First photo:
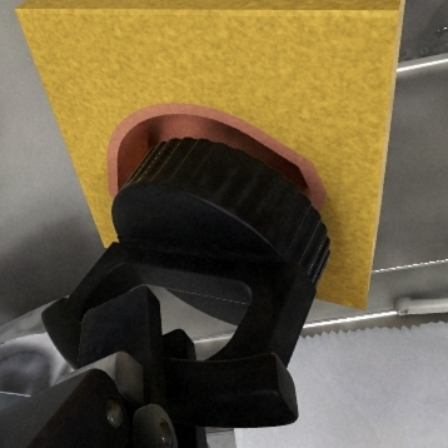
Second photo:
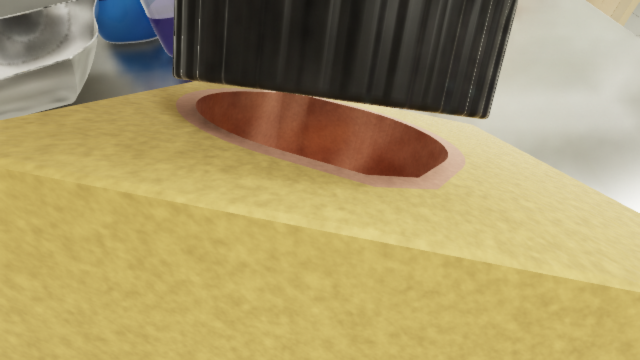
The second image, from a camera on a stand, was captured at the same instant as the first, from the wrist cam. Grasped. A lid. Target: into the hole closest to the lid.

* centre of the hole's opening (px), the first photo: (203, 193)
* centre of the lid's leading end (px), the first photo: (228, 214)
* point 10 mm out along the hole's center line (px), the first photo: (193, 213)
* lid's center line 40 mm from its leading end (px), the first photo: (168, 313)
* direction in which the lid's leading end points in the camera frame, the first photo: [0.51, -0.65, 0.57]
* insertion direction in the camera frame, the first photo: [0.40, -0.62, 0.68]
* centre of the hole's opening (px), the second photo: (326, 119)
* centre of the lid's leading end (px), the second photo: (330, 99)
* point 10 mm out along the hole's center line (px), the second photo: (333, 84)
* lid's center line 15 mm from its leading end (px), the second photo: (339, 32)
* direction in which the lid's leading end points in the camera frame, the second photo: [-0.13, 0.96, 0.27]
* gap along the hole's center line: 7.6 mm
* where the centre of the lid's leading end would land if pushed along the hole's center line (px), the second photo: (324, 129)
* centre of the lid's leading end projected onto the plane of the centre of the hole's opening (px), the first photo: (235, 199)

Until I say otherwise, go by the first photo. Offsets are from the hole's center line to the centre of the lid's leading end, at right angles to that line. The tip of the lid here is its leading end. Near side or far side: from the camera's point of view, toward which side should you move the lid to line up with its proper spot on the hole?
Far side

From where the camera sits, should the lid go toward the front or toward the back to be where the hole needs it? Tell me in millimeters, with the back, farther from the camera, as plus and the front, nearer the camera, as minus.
+4.7 mm

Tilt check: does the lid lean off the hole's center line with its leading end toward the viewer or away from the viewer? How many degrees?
toward, 7°

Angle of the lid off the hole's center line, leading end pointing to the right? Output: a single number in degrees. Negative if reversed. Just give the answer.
6

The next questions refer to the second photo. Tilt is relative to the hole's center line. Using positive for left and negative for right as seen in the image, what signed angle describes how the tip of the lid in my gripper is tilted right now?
-4°
